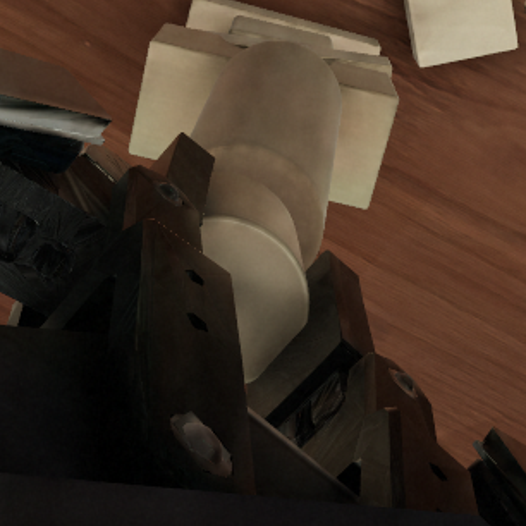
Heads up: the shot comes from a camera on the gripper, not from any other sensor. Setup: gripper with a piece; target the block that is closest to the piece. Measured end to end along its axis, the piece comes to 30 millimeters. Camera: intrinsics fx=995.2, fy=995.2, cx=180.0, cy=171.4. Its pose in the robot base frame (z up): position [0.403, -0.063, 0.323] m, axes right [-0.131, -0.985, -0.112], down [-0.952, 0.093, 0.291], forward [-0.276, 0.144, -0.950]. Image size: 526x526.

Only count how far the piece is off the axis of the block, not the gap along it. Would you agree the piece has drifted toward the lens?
No
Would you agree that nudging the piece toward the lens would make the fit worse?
No
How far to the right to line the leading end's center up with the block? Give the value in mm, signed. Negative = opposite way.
3.2
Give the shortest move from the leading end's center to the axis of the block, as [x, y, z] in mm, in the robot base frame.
[1.9, -3.9, 0.0]
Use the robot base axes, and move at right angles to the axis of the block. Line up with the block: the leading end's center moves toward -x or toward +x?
+x
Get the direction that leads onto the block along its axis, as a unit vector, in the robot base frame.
[0.00, 0.00, -1.00]
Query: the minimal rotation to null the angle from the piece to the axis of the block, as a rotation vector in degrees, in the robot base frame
[-4, -3, 0]
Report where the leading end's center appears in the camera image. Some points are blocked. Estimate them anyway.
[218, 245]
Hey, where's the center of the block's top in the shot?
[239, 225]
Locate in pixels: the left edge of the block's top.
[157, 210]
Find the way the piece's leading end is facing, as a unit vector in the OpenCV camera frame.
[0.05, -0.23, 0.97]
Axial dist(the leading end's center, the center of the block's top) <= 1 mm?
no
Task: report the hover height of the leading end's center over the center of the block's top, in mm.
4.7 mm
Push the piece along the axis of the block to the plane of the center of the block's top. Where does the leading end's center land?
[220, 236]
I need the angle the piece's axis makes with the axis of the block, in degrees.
5°
